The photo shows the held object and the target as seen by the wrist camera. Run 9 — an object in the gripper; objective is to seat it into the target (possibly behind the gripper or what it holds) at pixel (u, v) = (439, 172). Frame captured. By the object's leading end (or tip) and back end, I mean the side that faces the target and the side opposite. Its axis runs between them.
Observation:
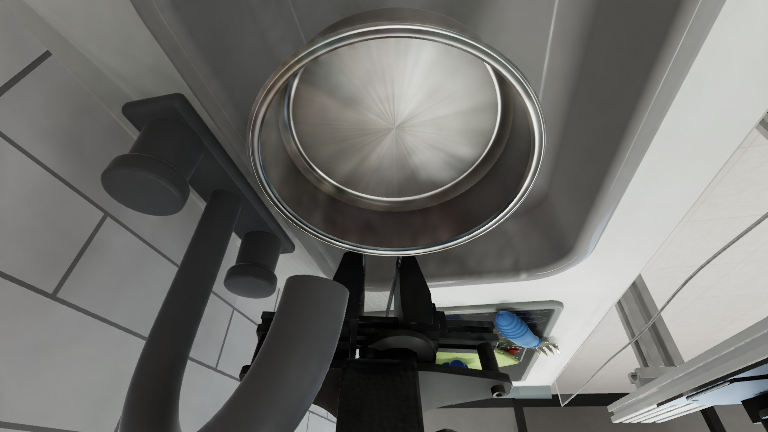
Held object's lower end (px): (394, 127)
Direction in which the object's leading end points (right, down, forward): [0.01, -0.76, 0.65]
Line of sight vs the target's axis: 45°
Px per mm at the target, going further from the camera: 1.5
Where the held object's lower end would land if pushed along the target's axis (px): (394, 121)
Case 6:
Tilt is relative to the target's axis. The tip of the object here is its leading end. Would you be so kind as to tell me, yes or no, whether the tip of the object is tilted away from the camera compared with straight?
Yes
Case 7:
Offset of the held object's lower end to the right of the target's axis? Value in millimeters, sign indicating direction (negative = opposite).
-18.1
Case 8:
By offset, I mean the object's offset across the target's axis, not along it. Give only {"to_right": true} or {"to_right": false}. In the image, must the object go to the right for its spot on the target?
{"to_right": true}
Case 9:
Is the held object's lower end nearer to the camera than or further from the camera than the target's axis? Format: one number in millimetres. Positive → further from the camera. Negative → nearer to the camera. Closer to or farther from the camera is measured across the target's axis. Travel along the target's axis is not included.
-31.0
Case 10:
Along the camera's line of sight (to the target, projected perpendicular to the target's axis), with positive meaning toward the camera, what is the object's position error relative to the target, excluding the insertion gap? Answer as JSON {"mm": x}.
{"mm": 31.0}
